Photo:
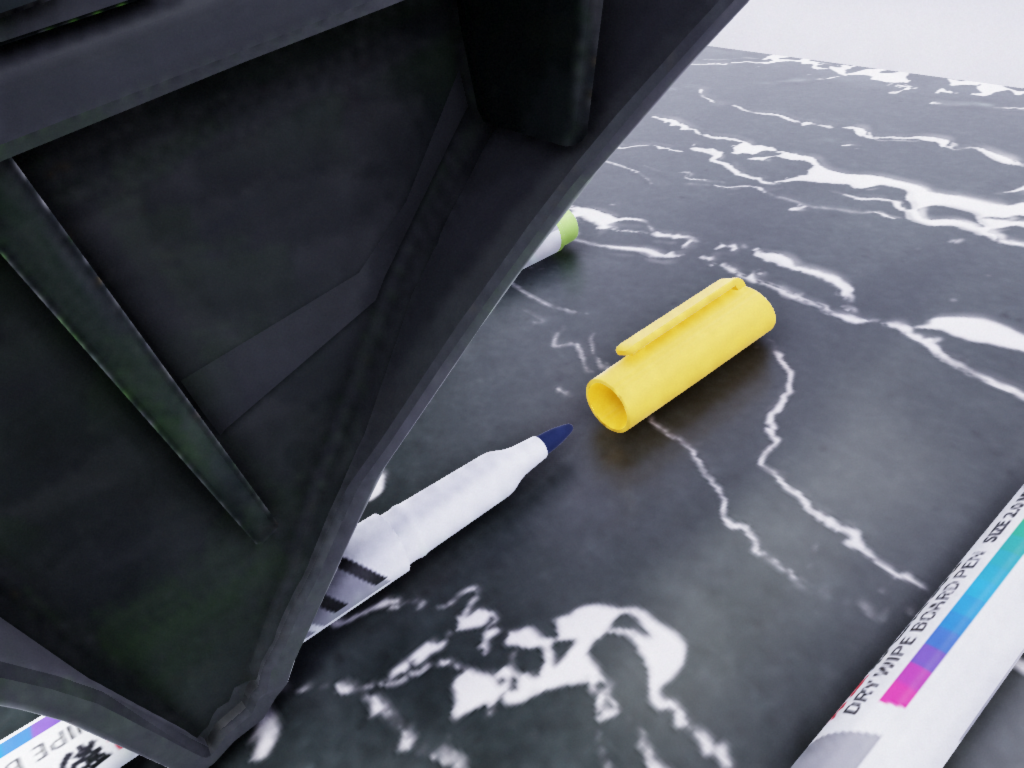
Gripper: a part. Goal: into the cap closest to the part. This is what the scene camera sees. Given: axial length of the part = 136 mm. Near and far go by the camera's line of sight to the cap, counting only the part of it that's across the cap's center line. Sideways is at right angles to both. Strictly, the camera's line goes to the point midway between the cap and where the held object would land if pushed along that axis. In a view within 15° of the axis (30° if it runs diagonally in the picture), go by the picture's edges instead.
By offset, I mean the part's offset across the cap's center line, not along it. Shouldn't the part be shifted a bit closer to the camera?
Yes

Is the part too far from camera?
Yes

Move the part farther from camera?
No

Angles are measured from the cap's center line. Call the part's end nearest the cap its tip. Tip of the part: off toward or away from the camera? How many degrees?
Away, 2.3°

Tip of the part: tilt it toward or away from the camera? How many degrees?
Toward, 2.3°

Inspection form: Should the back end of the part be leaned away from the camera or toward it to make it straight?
The back end should be leaned 2.3° away from the camera.
